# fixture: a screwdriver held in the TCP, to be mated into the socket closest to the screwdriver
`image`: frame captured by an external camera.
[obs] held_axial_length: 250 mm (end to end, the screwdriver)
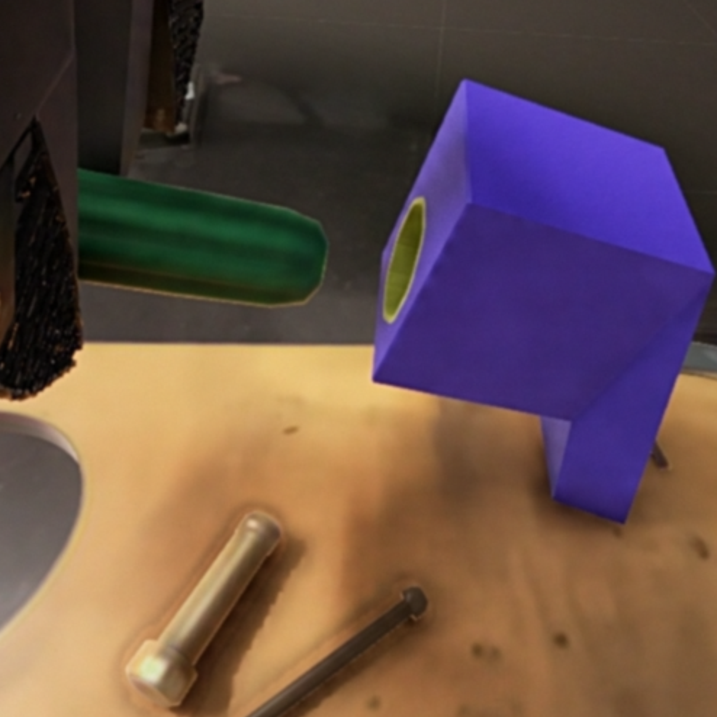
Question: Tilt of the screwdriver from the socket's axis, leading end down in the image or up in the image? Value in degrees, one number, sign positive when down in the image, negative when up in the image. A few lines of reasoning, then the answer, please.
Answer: Leading end at (325, 264)
50 mm back along its center line: (90, 226)
If it were straight, that would be at (87, 206)
The difference has a component of 19.7 px down in the image
At about 4.77 px/mm, that's 19.7 / 4.77 = 4.1 mm
Its tail end leans asin(4.1 / 50) = 5° that way, so its leading end points up in the image
Answer: -5

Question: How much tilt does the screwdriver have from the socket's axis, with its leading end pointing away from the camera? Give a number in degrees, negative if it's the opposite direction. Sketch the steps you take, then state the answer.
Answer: If it were straight, the screwdriver would be seen about 85° from end-on
It's seen about 91° from end-on
Its tail end leans 91 - 85 = 6° away from the camera, so its leading end points toward the camera
Answer: -6

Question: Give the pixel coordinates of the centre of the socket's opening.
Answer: (403, 259)

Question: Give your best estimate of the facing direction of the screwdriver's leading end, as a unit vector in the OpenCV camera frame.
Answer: [0.97, 0.17, 0.19]

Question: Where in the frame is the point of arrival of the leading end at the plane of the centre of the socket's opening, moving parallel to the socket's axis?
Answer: (392, 281)

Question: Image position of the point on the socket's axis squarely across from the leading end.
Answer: (333, 241)
